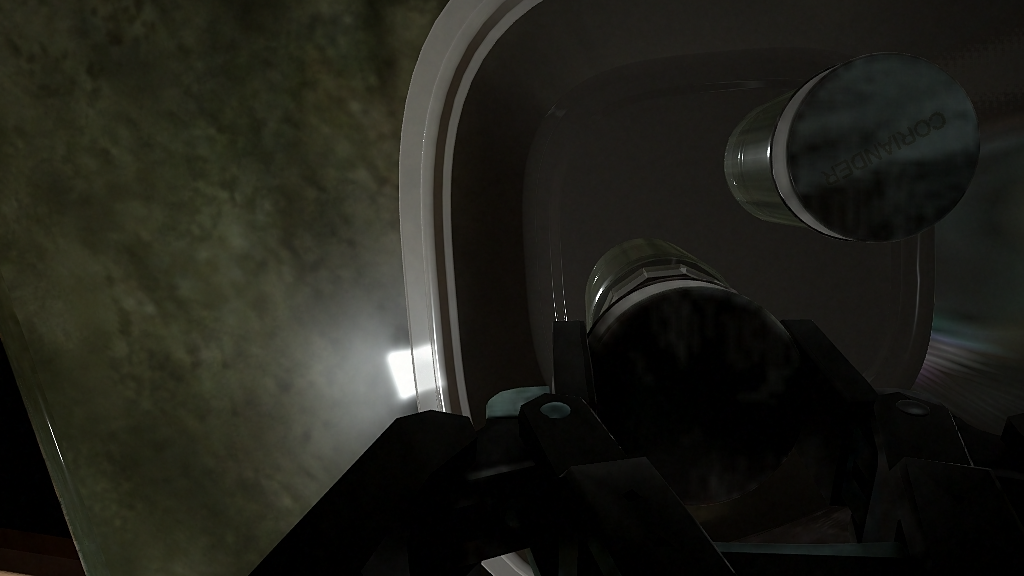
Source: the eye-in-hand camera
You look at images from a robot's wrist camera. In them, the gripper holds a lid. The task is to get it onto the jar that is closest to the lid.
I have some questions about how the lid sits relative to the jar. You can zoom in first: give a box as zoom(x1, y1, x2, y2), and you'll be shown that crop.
zoom(490, 70, 870, 450)
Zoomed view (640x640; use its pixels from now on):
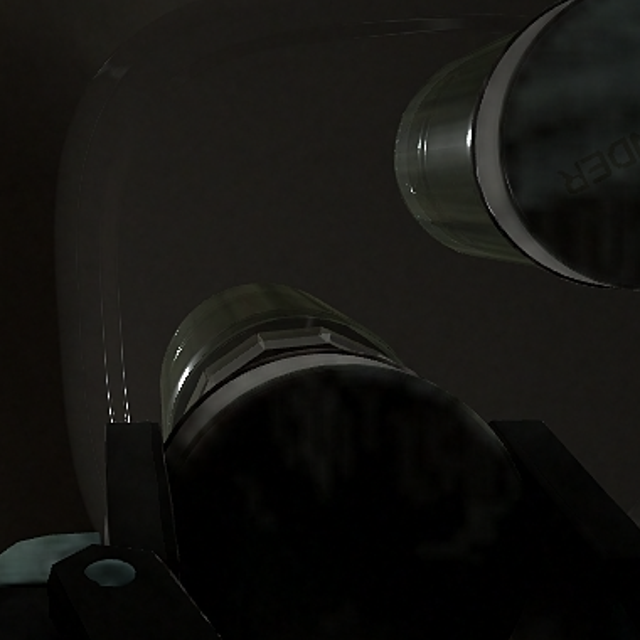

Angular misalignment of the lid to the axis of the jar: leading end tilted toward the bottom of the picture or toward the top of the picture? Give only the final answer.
down

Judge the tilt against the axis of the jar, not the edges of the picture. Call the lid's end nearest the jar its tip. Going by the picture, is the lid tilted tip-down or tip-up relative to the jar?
tip-down

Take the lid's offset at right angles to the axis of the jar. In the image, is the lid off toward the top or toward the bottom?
Bottom

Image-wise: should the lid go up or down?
Up

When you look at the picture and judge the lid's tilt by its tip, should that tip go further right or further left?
The tip should go further right.

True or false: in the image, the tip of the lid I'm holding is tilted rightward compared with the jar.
False

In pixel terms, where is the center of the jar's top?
(306, 460)

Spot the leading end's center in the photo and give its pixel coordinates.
(321, 526)

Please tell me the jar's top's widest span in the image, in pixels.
258

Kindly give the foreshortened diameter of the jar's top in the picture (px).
246

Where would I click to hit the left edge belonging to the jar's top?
(177, 458)

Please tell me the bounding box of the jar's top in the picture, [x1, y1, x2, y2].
[178, 334, 435, 584]

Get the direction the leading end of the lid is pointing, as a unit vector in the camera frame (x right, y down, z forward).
[0.03, -0.10, 0.99]

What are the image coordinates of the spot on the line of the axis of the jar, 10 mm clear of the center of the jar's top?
(315, 475)

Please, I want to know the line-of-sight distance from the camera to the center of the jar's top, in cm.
19.5 cm

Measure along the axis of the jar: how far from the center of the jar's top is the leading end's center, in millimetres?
Hard to tell when looking along the axis: about 16 to 36 mm. A side view would help.

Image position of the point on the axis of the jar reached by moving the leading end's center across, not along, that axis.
(334, 507)

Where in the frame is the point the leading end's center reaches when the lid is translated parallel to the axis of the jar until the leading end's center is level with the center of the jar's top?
(295, 476)
